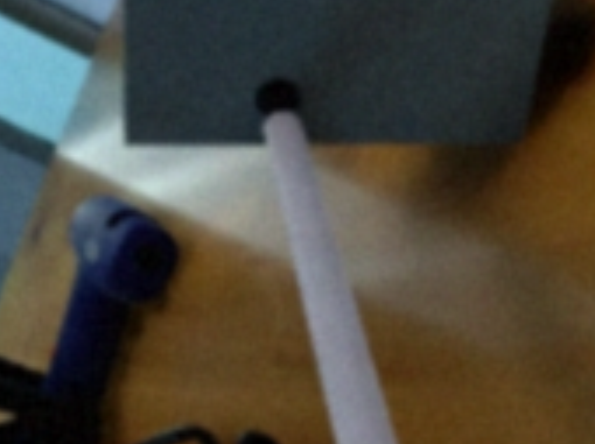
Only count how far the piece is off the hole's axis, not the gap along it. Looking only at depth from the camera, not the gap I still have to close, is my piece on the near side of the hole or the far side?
It's on the far side.
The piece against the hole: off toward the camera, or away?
away
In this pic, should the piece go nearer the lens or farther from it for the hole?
Nearer
